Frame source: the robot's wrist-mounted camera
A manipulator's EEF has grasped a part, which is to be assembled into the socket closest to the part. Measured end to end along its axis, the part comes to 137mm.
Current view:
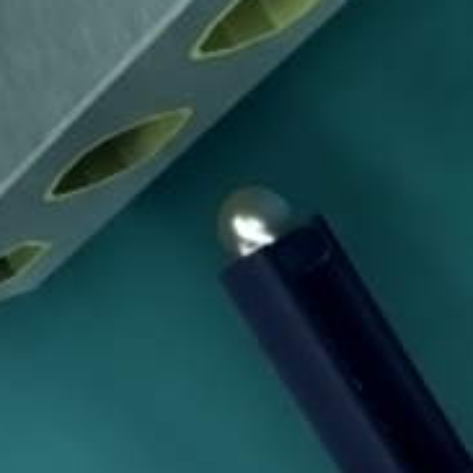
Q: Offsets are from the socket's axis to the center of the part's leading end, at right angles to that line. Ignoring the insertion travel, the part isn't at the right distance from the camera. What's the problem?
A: It's too far from the camera.
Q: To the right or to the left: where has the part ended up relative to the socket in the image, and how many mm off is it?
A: To the right, 7 mm
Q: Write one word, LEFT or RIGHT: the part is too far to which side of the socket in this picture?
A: RIGHT
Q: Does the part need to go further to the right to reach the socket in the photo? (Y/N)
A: N
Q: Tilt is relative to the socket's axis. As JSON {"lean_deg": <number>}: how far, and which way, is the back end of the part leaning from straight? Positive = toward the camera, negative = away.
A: {"lean_deg": -6}
